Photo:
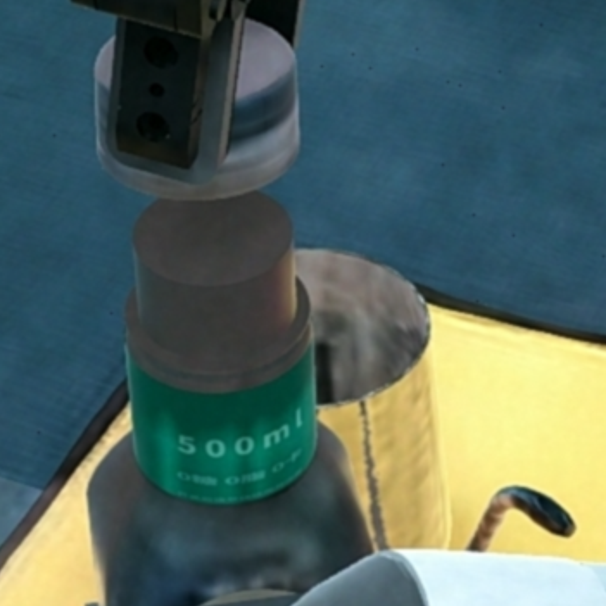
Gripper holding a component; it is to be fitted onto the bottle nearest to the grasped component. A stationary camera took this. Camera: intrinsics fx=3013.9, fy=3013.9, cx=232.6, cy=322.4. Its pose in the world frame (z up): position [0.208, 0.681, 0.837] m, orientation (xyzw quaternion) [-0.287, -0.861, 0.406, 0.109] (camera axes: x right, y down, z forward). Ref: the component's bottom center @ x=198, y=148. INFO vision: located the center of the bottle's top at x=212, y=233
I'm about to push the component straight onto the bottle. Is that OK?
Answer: Not yet. Tilt the component's back end 6° towards the camera, pivoting on its bottom. Shift the component 0.0017 m right and 0.0087 m towards the camera. Then guide it straight on.

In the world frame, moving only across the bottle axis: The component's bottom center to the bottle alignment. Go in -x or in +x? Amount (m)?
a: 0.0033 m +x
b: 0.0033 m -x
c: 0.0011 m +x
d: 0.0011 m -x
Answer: a

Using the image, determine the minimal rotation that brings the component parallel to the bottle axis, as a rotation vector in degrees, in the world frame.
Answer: [-4, 5, 0]

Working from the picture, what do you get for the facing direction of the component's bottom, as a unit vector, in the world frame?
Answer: [0.08, 0.07, -0.99]

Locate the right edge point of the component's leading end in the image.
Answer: x=299, y=144

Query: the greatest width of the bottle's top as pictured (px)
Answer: 161 px

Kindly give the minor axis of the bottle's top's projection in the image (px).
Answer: 99 px

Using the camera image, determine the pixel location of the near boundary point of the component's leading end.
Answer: x=202, y=201

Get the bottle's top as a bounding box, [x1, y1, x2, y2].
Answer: [132, 183, 292, 284]

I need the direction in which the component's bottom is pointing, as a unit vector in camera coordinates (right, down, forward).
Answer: [0.02, 0.83, 0.56]

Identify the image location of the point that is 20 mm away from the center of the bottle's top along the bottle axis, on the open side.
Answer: x=207, y=151

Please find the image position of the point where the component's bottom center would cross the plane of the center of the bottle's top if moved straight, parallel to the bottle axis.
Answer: x=202, y=206
